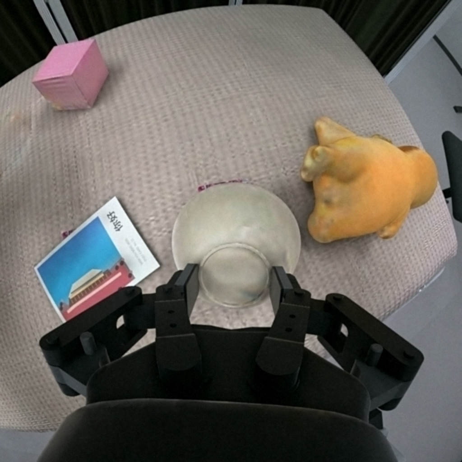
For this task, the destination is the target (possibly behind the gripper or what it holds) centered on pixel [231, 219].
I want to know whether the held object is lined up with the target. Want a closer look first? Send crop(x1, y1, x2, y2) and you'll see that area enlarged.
crop(140, 130, 400, 390)
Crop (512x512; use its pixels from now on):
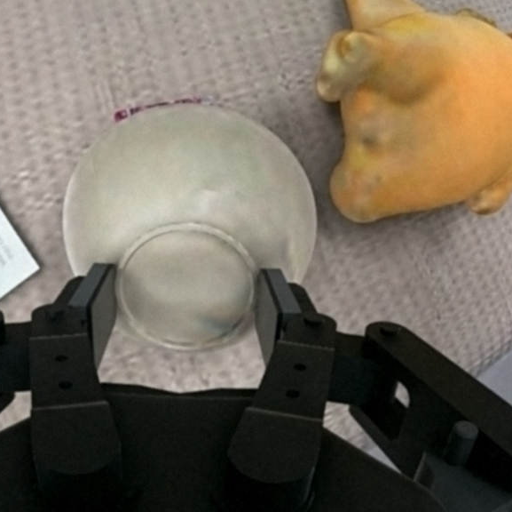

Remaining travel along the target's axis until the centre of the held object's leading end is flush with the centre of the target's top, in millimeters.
Can't tell exactly when looking along the axis: about 38 to 65 mm. A look from the side would settle it.
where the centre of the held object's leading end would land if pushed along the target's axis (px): (178, 235)

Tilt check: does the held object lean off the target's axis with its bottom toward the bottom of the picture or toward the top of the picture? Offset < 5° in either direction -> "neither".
up

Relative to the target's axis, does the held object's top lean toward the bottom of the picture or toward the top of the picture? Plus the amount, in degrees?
down, 25°

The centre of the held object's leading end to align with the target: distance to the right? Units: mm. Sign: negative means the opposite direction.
0.7
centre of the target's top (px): (179, 176)
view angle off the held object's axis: 20°
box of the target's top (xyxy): [112, 93, 248, 266]
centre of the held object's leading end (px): (189, 230)

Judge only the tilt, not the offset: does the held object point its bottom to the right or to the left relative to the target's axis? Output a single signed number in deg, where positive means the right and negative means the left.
8

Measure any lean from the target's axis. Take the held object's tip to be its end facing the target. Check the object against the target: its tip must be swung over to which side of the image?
Left

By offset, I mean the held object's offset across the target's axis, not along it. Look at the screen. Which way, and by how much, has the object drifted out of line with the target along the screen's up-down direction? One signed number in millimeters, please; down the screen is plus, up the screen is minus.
+32.9 mm
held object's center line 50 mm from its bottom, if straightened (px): (209, 219)
